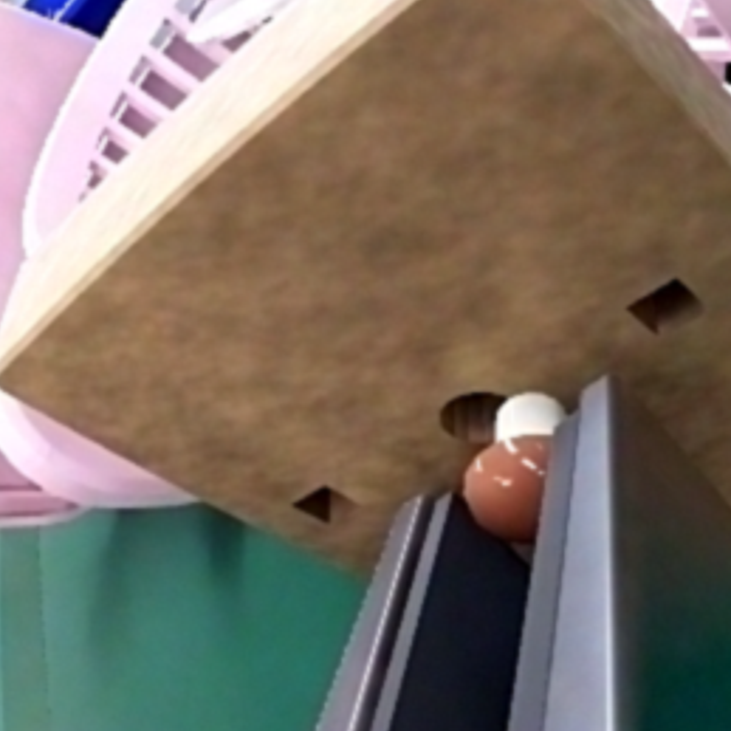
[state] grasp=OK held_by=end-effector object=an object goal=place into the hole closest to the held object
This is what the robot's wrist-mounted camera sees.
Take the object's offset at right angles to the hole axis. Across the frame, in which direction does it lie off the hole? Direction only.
right
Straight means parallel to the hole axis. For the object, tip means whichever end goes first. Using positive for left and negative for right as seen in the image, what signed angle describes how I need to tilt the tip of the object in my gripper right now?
2°
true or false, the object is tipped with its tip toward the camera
false
